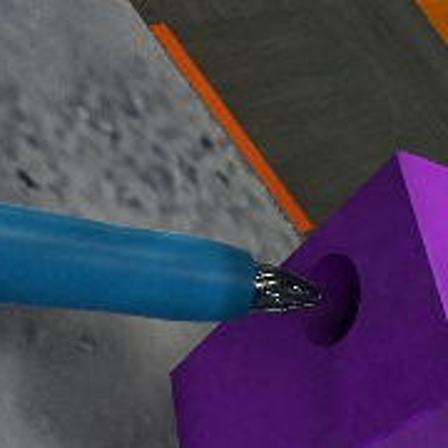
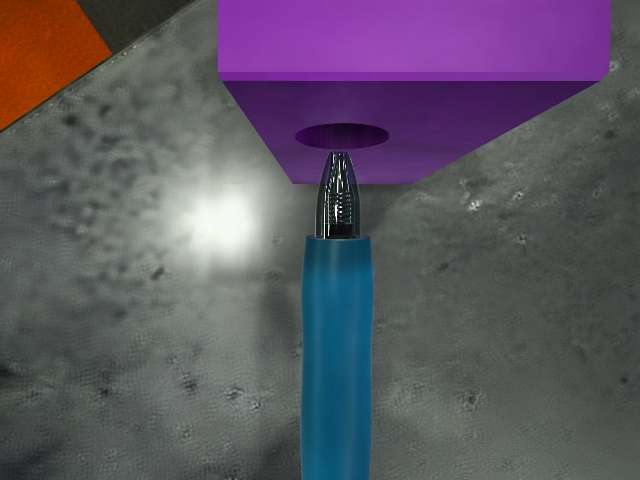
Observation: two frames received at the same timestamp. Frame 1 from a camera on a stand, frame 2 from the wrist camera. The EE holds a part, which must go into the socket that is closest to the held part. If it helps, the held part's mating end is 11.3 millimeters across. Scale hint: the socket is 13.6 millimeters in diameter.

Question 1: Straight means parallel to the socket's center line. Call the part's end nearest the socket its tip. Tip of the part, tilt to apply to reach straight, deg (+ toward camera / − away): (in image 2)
-5.1°
